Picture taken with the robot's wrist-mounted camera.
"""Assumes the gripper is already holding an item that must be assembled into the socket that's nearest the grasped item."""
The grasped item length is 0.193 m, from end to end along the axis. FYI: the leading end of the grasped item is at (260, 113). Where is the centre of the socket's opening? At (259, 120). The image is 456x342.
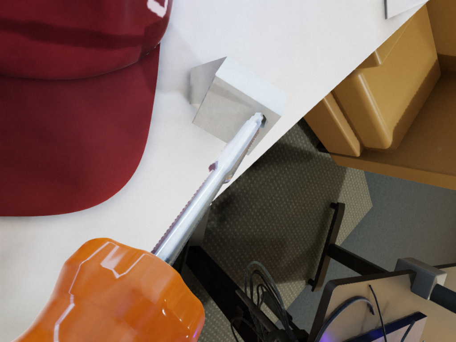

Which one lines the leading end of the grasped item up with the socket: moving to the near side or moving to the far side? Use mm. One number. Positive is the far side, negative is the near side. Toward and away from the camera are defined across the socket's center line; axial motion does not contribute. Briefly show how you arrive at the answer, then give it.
Leading end at (260, 113), socket at (259, 120)
Gap along the axis ≈ 2.5 mm
Pushed straight in, it lands at (261, 110)
Its miss has a component of 10.2 px to the near side
Scale that way ≈ 1.51 px/mm
Offset = 10.2 / 1.51 = 6.8 mm
=> 6.8
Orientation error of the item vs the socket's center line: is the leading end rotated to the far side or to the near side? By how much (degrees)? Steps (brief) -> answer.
Leading end at (260, 113)
50 mm back along its center line: (230, 157)
If it were straight, that would be at (238, 180)
The difference has a component of 16.7 px to the near side
At about 1.68 px/mm, that's 16.7 / 1.68 = 9.9 mm
Its tail end leans asin(9.9 / 50) = 11° that way, so its leading end points to the far side
=> Far side, 11°
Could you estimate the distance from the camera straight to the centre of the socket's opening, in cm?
14.8 cm
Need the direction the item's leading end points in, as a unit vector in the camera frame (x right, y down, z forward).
[0.34, -0.52, 0.79]
